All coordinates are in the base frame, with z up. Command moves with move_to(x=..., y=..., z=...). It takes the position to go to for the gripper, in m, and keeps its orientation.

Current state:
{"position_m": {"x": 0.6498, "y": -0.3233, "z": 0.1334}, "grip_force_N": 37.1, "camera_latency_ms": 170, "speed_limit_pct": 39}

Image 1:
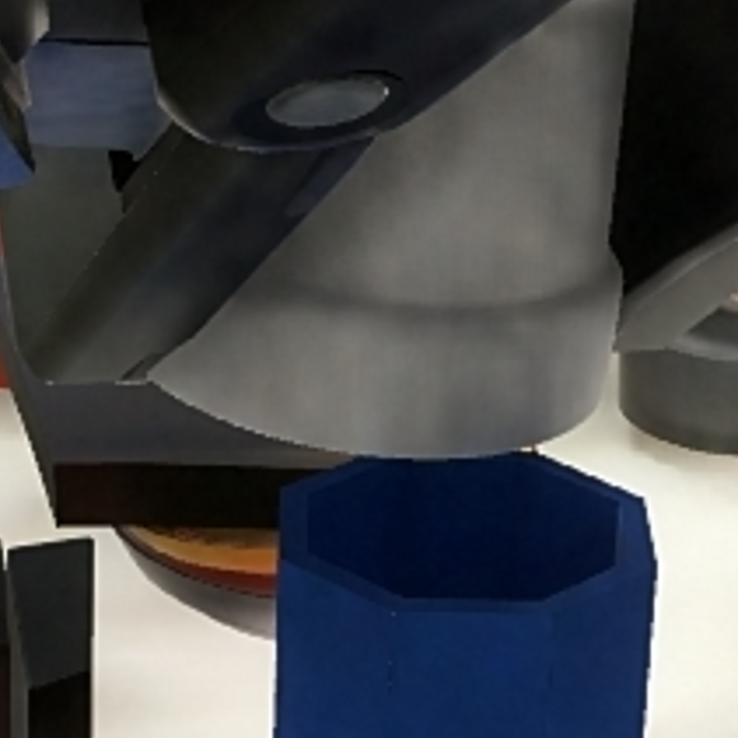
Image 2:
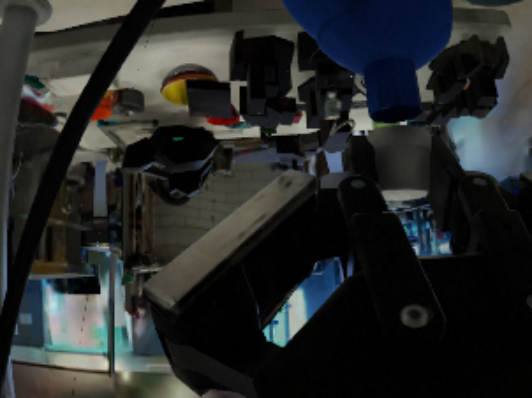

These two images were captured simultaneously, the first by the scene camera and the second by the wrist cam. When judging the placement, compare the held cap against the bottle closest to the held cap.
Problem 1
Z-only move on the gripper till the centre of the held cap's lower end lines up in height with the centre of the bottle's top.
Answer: move_to(x=0.6498, y=-0.3233, z=0.1279)
